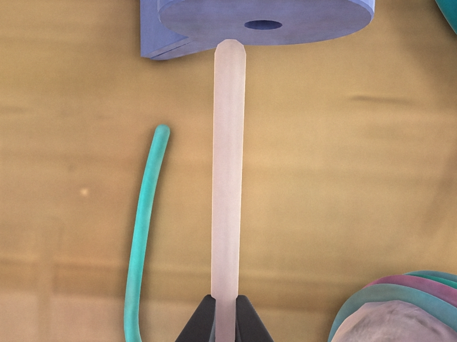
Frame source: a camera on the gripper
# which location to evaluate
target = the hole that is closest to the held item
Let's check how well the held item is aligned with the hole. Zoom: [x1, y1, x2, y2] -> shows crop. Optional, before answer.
[120, 0, 330, 210]
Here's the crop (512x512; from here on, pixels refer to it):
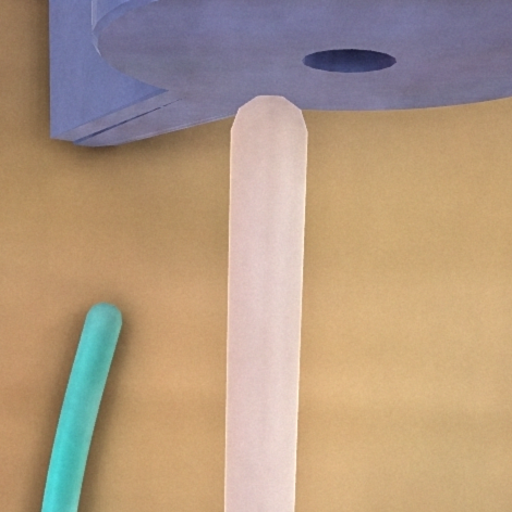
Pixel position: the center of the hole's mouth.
(349, 61)
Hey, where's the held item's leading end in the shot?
(269, 96)
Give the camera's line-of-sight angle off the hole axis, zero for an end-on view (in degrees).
76.3°
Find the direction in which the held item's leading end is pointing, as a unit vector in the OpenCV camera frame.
[0.02, -0.97, -0.23]
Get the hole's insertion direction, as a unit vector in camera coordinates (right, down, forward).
[0.02, -0.99, -0.13]
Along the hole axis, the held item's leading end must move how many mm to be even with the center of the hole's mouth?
4.7 mm
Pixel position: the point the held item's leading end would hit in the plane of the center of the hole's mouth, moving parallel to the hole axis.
(271, 47)
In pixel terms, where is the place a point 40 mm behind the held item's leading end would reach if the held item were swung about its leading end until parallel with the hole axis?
(261, 489)
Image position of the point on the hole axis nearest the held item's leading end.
(347, 108)
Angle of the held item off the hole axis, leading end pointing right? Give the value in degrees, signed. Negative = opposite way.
0.1
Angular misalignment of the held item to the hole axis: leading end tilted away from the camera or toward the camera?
Toward
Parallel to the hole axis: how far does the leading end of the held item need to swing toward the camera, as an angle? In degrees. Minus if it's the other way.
-5.8
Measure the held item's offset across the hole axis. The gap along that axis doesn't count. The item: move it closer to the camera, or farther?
Farther
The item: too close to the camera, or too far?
Too close
